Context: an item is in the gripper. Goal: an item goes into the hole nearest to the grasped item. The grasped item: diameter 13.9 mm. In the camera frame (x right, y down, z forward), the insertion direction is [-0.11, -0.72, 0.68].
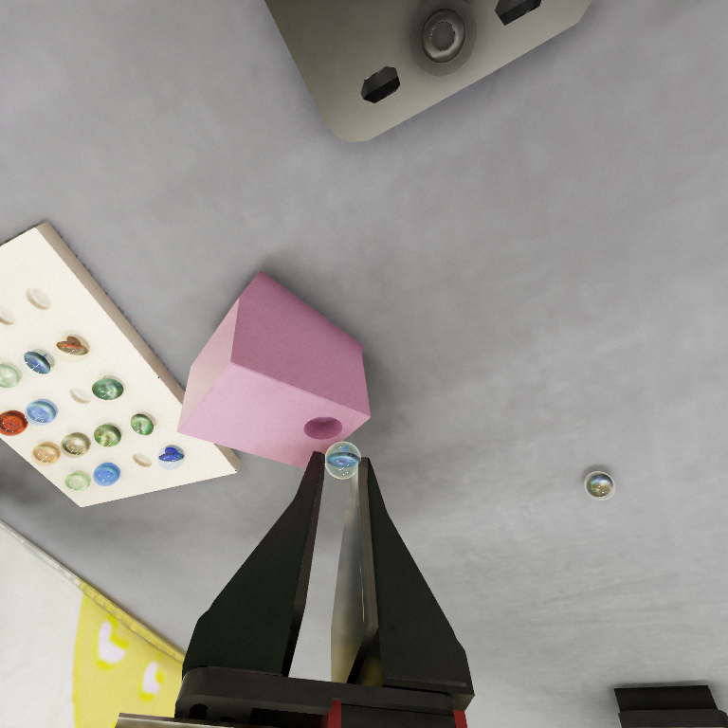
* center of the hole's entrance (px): [323, 428]
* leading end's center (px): [343, 443]
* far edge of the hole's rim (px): [324, 439]
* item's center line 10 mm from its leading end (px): [342, 467]
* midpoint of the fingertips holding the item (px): [336, 480]
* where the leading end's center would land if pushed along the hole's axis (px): [343, 440]
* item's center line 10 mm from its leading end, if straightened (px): [345, 466]

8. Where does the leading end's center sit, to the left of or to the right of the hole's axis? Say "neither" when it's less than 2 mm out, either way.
right

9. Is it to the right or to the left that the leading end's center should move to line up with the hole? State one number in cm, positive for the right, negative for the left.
-0.72

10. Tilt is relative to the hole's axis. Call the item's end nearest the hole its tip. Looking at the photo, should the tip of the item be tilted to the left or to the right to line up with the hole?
To the left.

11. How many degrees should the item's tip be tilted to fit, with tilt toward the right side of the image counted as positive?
-6°

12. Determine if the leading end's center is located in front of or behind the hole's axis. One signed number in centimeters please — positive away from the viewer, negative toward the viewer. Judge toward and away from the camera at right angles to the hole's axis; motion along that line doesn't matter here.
0.91

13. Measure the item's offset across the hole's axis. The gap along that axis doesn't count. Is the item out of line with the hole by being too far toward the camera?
No
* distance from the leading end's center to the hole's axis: 1.16 cm
